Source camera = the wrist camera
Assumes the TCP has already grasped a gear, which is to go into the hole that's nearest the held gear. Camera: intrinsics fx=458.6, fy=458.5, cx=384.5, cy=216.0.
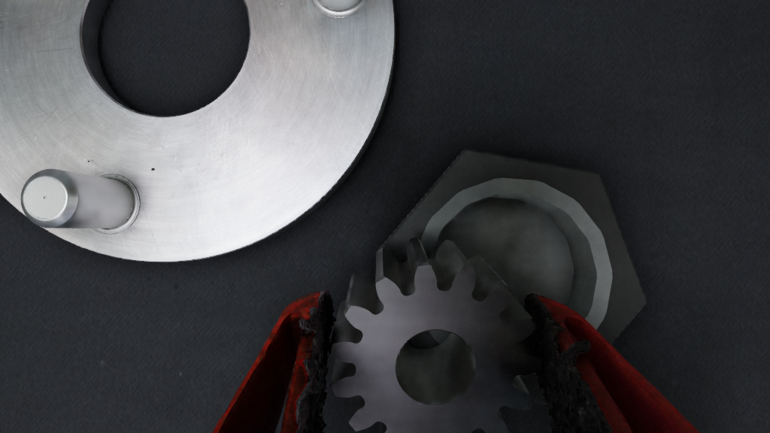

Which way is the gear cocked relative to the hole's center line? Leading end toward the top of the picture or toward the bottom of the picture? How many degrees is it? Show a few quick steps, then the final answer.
Leading end at (423, 319)
20 mm back along its center line: (432, 355)
If it were straight, that would be at (429, 338)
The difference has a component of 17.2 px toward the bottom of the picture
At about 4.86 px/mm, that's 17.2 / 4.86 = 3.5 mm
Its tail end leans asin(3.5 / 20) = 10° that way, so its leading end points toward the top of the picture
So: up, 10°
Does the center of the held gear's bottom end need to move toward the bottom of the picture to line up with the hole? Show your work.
Leading end at (423, 319), hole at (512, 276)
Gap along the axis ≈ 4.1 mm
Pushed straight in, it lands at (422, 316)
Its miss has a component of 40.5 px toward the bottom of the picture
Scale that way ≈ 3.87 px/mm
Offset = 40.5 / 3.87 = 10.5 mm
So: no
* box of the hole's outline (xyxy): [428, 193, 595, 360]
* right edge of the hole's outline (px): (596, 276)
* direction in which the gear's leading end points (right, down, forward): [-0.01, -0.15, 0.99]
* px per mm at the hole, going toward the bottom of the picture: 3.9
